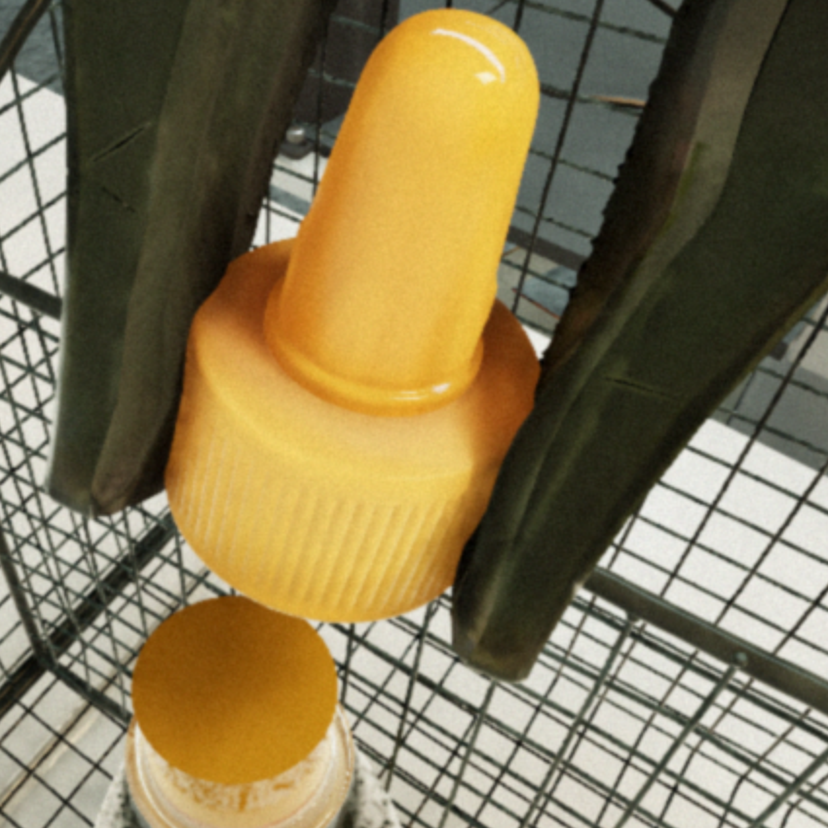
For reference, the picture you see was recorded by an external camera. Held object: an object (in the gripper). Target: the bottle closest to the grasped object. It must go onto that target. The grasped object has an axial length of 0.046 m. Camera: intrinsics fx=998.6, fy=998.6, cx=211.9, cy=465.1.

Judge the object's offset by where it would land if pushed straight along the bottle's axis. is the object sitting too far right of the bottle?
yes
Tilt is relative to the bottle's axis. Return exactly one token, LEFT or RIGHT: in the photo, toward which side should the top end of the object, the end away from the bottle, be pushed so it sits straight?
LEFT
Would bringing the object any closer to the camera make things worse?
No
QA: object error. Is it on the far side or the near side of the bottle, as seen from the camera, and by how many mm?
Far side, 3.3 mm
